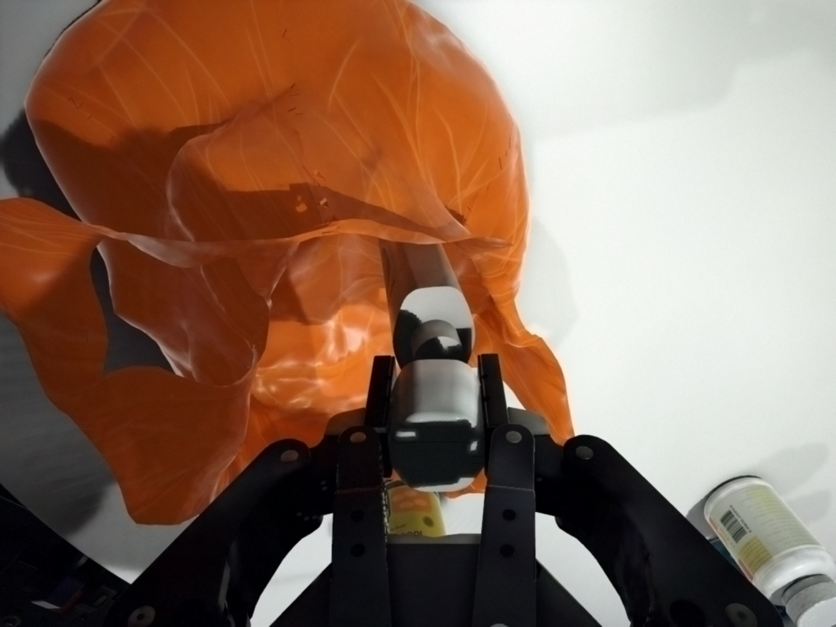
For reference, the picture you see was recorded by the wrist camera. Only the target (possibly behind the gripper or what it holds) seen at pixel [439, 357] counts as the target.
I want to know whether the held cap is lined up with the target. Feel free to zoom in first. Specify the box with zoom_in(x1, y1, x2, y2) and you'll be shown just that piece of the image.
zoom_in(350, 270, 560, 480)
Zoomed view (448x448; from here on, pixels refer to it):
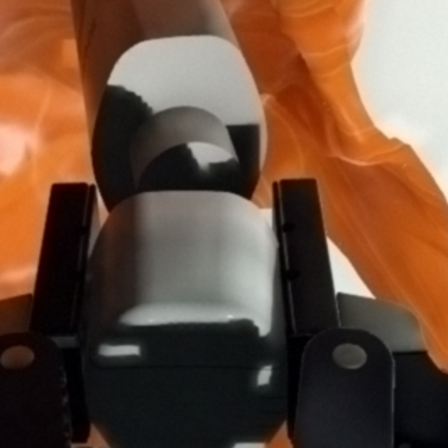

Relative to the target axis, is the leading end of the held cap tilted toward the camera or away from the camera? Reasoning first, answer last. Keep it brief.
Leading end at (186, 282)
20 mm back along its center line: (187, 396)
If it were straight, that would be at (209, 374)
The difference has a component of 20.9 px away from the camera
At about 5.0 px/mm, that's 20.9 / 5.0 = 4.2 mm
Its back end leans asin(4.2 / 20) = 12° that way, so its leading end points toward the camera
Answer: Toward

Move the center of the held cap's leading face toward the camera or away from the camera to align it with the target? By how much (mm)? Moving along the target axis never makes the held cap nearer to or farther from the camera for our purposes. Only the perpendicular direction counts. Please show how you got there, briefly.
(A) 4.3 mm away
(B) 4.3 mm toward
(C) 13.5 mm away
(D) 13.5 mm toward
Leading end at (186, 282), target at (190, 187)
Gap along the axis ≈ 18.0 mm
Pushed straight on, it lands at (169, 213)
Its miss has a component of 20.2 px away from the camera
Scale that way ≈ 4.73 px/mm
Offset = 20.2 / 4.73 = 4.3 mm
Answer: B
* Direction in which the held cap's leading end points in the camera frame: [0.02, -0.71, 0.70]
